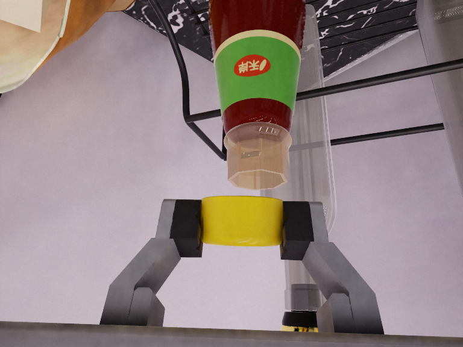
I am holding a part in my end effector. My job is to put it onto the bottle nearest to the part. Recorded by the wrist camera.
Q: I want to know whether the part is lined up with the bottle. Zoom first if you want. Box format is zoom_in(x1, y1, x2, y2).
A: zoom_in(180, 110, 330, 260)
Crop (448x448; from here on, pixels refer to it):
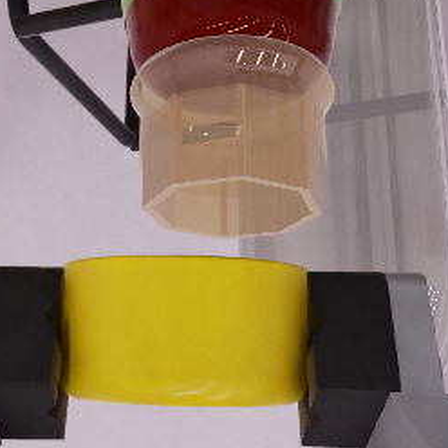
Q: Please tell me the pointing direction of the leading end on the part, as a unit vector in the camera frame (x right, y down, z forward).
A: [0.02, -0.98, 0.18]
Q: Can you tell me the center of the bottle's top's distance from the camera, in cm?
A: 13.6 cm
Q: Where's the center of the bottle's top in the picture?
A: (232,210)
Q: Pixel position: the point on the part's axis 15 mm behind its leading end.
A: (183,386)
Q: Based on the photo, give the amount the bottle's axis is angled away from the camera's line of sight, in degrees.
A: 69.2 degrees
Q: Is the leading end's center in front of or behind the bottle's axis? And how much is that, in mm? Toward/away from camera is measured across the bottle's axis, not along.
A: in front, 10.1 mm
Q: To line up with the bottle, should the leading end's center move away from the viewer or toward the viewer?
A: away
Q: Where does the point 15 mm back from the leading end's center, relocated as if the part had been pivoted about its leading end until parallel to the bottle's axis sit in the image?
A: (184,384)
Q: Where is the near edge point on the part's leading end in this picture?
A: (181,254)
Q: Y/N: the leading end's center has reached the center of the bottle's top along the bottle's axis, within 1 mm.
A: no
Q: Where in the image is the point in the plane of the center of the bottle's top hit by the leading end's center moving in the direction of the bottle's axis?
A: (186,183)
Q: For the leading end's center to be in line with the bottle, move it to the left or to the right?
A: right
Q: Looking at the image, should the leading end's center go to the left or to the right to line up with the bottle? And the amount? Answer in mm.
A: right, 6.3 mm
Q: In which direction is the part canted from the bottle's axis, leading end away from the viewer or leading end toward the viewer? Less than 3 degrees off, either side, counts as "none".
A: toward
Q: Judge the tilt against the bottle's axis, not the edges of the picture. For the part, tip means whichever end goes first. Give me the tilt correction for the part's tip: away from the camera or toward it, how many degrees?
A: Away from the camera, 11.9°
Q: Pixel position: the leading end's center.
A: (185,267)
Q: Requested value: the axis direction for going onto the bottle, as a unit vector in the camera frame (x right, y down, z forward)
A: [0.02, -0.93, 0.38]
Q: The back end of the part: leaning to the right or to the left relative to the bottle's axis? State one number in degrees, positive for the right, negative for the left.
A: -0.8
